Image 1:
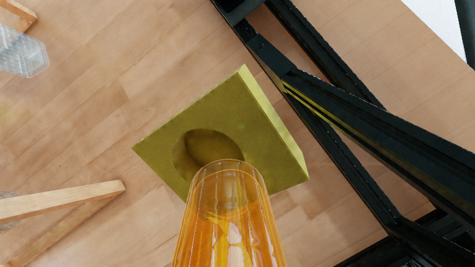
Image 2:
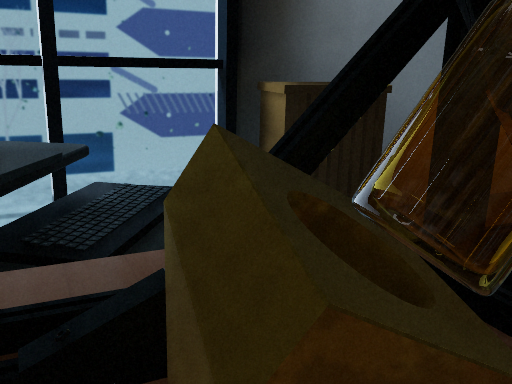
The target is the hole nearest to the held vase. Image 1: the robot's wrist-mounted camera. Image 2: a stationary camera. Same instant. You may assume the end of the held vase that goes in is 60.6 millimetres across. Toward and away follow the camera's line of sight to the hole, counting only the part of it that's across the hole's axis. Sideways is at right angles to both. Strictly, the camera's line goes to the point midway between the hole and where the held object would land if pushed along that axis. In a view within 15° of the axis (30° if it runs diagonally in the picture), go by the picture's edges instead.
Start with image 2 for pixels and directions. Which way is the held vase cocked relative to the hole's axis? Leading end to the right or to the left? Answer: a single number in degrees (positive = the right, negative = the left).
3
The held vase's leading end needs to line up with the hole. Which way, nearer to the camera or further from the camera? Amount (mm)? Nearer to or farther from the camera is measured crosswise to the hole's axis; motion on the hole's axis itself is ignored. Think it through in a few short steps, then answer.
Image 2: leading end at (413, 250), hole at (360, 244)
Image 1: leading end at (228, 187), hole at (207, 162)
Let g be the gap along the axis, d the offset away from image 2's camera, and s the offset to the right in image 2
s ≈ 15.5 mm
In image 2 it looks 10.6 mm out along the axis: 0.98 g + 0.22 d - 0.01 s = 10.6
In image 1 it looks 24.3 mm across the axis (right is positive): 0.97 d + 0.24 s = 24.3
Solving: g = 6.2 mm, d = 21.2 mm
Answer: nearer, 21.2 mm
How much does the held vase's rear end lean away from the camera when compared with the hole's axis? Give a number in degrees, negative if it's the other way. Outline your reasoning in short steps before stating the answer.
If it were straight, the held vase would be seen about 81° from end-on
It's seen about 92° from end-on
Its rear end leans 92 - 81 = 11° further from the camera, so its leading end points nearer to the camera
Answer: 11
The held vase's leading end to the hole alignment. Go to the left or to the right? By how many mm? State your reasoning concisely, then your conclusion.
Leading end at (413, 250), hole at (360, 244)
Gap along the axis ≈ 6.3 mm
Pushed straight in, it lands at (403, 262)
Its miss has a component of 44.7 px to the right
Scale that way ≈ 2.88 px/mm
Offset = 44.7 / 2.88 = 15.5 mm
Answer: left, 15.5 mm
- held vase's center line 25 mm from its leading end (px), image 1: (228, 211)
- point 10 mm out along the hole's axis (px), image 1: (204, 169)
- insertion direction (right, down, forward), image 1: [0.14, -0.45, 0.88]
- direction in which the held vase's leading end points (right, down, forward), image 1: [-0.06, -0.44, 0.90]
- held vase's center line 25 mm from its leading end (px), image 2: (454, 195)
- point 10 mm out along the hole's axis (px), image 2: (378, 222)
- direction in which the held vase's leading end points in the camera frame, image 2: [-0.57, 0.82, 0.06]
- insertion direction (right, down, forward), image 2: [-0.55, 0.79, 0.26]
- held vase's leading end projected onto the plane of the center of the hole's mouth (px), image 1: (229, 182)
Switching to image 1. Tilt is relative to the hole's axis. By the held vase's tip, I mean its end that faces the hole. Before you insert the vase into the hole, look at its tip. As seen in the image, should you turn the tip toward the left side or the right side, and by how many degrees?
The right side, 11 degrees
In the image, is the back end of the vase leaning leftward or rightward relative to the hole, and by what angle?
Rightward, 11°
